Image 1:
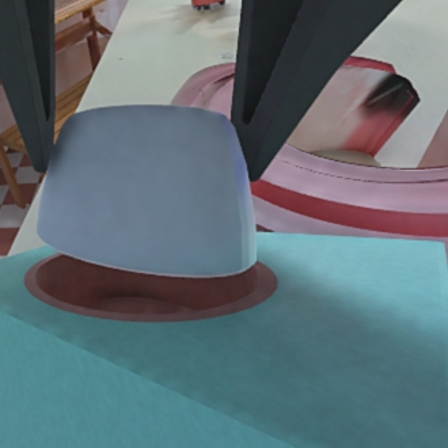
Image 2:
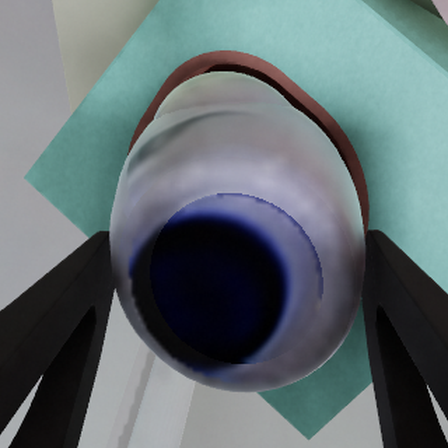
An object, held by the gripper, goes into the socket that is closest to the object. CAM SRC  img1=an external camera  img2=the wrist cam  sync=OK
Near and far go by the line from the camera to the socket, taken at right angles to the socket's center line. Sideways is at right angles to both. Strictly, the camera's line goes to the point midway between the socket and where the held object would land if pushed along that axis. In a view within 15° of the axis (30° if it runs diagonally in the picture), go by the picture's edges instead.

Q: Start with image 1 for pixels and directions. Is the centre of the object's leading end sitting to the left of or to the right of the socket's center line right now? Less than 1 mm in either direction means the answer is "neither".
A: neither
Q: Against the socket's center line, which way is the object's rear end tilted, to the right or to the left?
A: Right
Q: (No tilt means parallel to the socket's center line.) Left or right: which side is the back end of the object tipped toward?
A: Right
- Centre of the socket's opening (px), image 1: [134, 265]
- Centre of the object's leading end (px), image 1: [133, 241]
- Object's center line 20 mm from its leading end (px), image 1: [137, 178]
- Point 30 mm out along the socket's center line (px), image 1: [123, 171]
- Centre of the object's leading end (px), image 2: [240, 197]
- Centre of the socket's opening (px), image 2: [243, 187]
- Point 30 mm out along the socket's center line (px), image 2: [219, 231]
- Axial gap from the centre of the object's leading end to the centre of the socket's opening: 8 mm
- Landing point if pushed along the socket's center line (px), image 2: [245, 188]
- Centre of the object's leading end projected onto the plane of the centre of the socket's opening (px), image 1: [136, 265]
